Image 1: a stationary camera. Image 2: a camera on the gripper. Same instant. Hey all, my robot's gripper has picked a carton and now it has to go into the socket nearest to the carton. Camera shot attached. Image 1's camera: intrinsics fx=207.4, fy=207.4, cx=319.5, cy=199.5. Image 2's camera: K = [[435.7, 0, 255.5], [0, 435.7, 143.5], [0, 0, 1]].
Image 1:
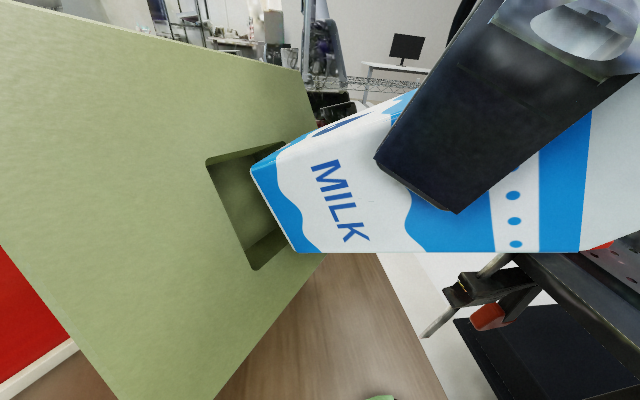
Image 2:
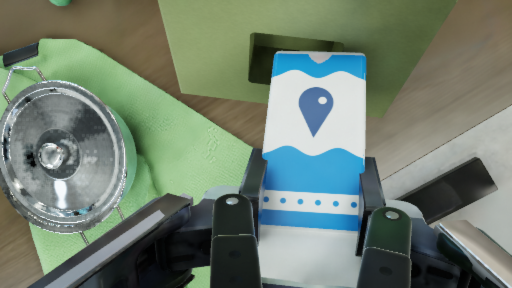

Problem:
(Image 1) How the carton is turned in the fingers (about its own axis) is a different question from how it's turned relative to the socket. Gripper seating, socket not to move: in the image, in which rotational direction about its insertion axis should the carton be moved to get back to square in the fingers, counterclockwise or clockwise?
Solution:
Clockwise

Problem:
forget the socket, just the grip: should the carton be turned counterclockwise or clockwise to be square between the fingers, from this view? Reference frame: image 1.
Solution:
clockwise

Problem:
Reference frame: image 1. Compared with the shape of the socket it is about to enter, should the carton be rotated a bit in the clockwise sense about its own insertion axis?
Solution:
Yes

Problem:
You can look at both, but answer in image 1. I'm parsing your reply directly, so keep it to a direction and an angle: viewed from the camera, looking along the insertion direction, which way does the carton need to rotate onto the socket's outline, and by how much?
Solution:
clockwise 10°

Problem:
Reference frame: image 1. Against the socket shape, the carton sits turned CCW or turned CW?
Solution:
CCW

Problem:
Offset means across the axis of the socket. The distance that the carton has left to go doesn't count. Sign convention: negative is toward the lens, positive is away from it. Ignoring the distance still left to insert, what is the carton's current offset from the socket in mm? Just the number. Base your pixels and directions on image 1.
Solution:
13

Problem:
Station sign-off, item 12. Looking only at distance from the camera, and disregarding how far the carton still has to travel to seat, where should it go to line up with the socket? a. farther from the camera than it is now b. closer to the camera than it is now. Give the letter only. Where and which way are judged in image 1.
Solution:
b

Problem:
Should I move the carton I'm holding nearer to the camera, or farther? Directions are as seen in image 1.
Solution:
I should move it nearer.
